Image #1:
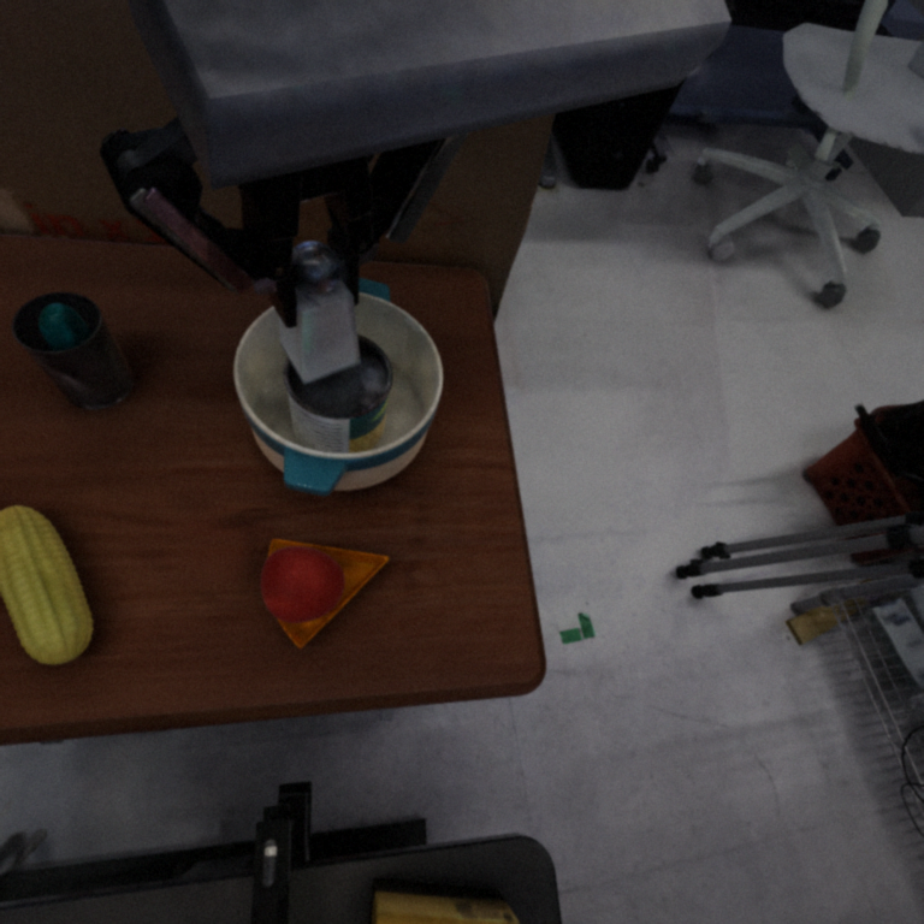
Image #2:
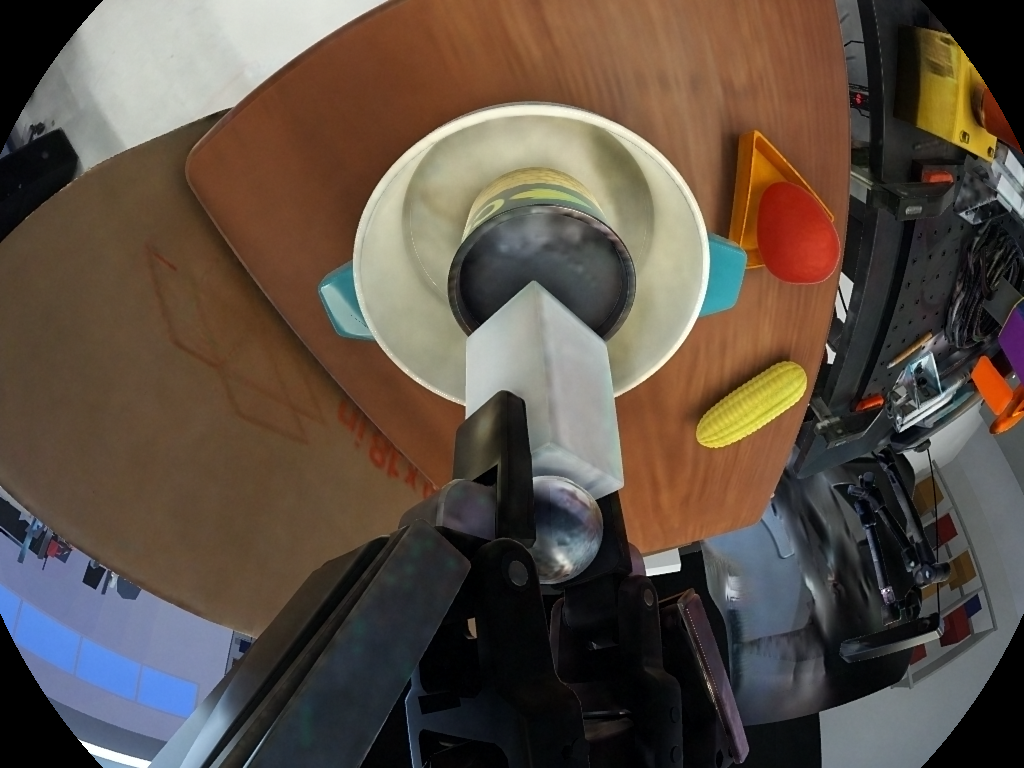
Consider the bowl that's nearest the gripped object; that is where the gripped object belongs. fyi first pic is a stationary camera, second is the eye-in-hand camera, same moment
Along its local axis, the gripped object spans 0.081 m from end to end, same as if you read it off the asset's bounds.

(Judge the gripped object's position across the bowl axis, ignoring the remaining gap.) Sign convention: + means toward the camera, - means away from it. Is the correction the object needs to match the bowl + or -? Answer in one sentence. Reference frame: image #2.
The correction is +.

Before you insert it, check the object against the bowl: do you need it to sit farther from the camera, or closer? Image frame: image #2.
Closer

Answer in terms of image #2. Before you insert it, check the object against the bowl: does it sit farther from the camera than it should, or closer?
Farther
